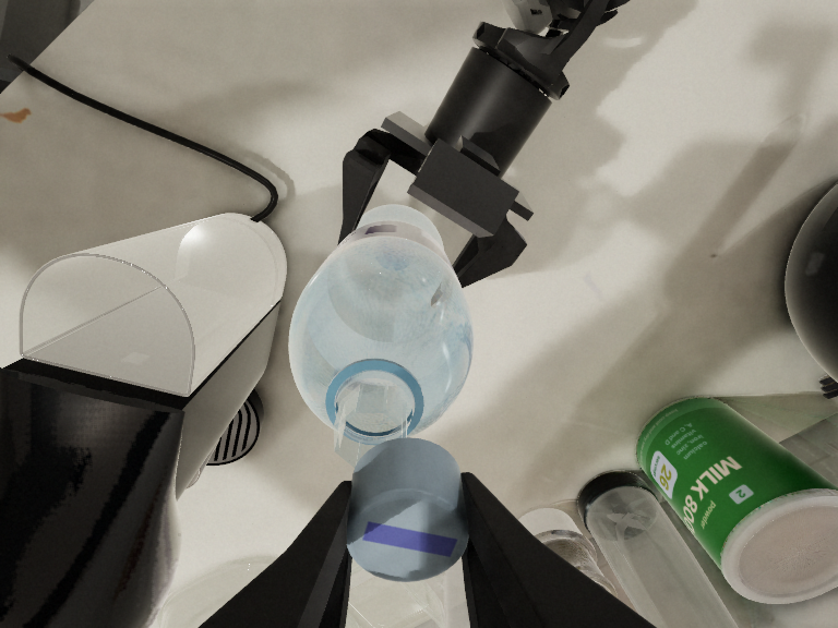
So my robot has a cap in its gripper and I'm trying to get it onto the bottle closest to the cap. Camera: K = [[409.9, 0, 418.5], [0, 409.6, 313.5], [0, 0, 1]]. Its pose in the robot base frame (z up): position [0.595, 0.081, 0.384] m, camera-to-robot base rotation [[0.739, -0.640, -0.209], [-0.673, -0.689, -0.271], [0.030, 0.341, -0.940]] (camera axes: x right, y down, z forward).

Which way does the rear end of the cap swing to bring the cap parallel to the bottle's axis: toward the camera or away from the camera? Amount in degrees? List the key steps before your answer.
If it were straight, the cap would be seen about 42° from end-on
It's seen about 43° from end-on
Its rear end leans 43 - 42 = 1° away from the camera, so its leading end points toward the camera
Answer: Toward, 1°

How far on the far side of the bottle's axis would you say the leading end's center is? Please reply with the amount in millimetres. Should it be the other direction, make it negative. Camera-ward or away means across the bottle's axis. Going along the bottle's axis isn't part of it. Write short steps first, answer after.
Leading end at (407, 483), bottle at (370, 439)
Gap along the axis ≈ 15.2 mm
Pushed straight on, it lands at (406, 445)
Its miss has a component of 4.0 px away from the camera
Scale that way ≈ 2.84 px/mm
Offset = 4.0 / 2.84 = 1.4 mm
Answer: 1.4

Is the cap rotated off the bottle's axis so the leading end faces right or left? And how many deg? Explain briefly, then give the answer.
Leading end at (407, 483)
10 mm back along its center line: (407, 514)
If it were straight, that would be at (407, 513)
The difference has a component of 0.3 px right
At about 4.21 px/mm, that's 0.3 / 4.21 = 0.1 mm
Its rear end leans asin(0.1 / 10) = 1° that way, so its leading end points left
Answer: Left, 1°

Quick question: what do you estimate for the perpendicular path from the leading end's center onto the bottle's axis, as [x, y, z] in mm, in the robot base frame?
[-6.4, 8.8, 0.0]

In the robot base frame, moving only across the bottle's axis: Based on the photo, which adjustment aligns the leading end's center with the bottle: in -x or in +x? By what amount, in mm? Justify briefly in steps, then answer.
Move right ≈ -10.8 mm, along [0.69, -0.73, 0.00]
Move away from the camera ≈ -1.4 mm, along [-0.73, -0.69, 0.00]
x: -10.8 × 0.69 + -1.4 × -0.73 = -6.4 mm
Answer: -x, 6.4 mm

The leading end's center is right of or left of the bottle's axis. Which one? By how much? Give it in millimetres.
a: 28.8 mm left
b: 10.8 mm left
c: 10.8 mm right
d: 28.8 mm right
c

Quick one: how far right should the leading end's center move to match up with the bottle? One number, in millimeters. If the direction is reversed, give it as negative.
-10.8

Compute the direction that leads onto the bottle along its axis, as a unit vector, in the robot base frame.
[0.00, 0.00, -1.00]

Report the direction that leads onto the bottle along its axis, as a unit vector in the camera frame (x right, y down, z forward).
[-0.03, -0.34, 0.94]

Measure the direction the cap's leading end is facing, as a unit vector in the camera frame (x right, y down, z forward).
[-0.04, -0.35, 0.93]

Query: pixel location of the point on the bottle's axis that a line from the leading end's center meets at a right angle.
(365, 477)

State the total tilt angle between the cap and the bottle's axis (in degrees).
1°
